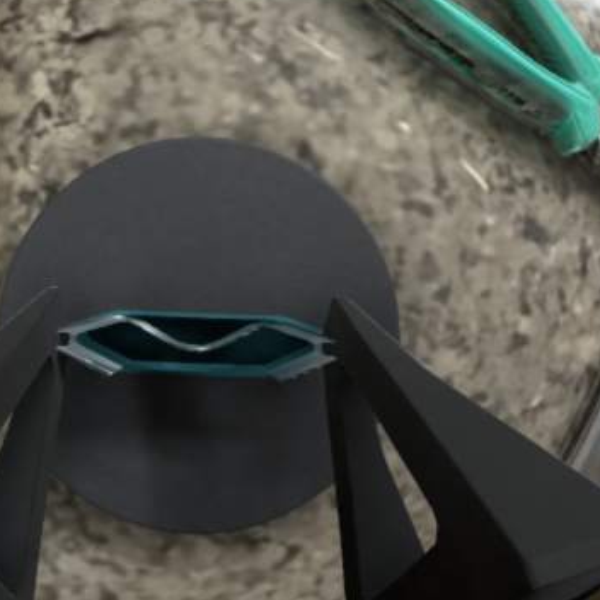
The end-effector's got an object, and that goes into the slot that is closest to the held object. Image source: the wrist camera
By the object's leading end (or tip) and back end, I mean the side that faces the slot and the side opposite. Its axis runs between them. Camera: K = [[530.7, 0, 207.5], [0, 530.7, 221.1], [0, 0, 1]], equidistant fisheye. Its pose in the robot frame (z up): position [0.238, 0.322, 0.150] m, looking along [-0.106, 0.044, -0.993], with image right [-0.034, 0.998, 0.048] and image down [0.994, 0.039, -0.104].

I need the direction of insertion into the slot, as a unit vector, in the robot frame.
[0.00, 0.00, -1.00]
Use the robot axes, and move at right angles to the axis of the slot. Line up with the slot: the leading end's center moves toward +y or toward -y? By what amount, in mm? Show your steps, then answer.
Move to the right ≈ 1.5 mm, along [-0.03, 1.00, 0.00]
Move toward the bottom of the picture ≈ -0.3 mm, along [1.00, 0.03, 0.00]
y: 1.5 × 1.0 + -0.3 × 0.03 = 1.5 mm
Final answer: 1.5 mm +y
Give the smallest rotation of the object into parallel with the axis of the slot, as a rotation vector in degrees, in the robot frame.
[-1, 6, 0]
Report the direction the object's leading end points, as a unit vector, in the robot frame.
[0.10, 0.02, -0.99]
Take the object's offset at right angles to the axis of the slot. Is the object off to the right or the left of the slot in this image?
The left
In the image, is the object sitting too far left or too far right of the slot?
Left
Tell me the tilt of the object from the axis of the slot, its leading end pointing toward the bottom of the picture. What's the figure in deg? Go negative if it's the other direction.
+6
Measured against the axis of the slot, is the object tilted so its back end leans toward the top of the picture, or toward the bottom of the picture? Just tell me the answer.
Up
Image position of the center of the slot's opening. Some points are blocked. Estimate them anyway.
(201, 344)
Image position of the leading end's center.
(195, 347)
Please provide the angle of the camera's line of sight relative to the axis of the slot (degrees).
8
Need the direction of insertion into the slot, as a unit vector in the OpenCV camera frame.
[-0.05, 0.10, 0.99]
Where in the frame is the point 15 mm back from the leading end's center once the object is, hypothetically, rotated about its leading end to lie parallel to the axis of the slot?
(196, 356)
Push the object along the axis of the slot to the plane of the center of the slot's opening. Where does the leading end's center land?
(194, 345)
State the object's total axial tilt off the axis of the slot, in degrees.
6
